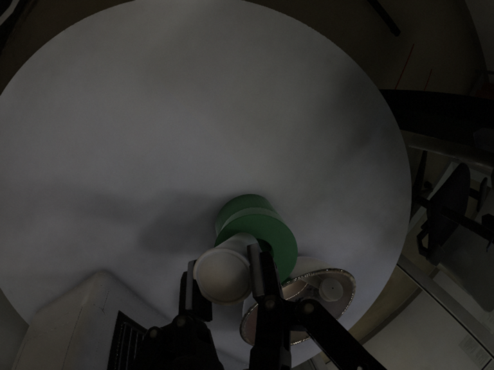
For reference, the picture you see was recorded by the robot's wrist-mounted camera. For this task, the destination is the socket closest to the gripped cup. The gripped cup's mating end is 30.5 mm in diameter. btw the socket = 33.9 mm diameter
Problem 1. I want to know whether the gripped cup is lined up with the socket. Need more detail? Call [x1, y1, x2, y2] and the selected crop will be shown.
[180, 190, 310, 320]
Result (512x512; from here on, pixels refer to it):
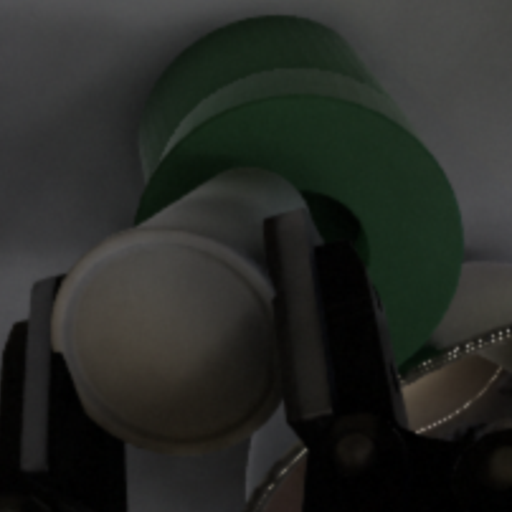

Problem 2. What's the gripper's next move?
Tilt the gripped cup's tail end 7° right and 6° to the far side, pivoting on its leading end. Shift the gripped cup 11 mm right and 9 mm to the far side. Then push it straight in.
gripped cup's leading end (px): (249, 226)
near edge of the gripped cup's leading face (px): (251, 166)
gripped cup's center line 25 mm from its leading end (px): (231, 255)
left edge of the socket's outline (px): (226, 256)
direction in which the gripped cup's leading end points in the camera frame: [0.14, 0.05, 0.99]
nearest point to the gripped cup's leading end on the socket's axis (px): (298, 263)
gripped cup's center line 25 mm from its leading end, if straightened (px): (245, 268)
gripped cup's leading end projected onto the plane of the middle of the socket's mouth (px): (250, 222)
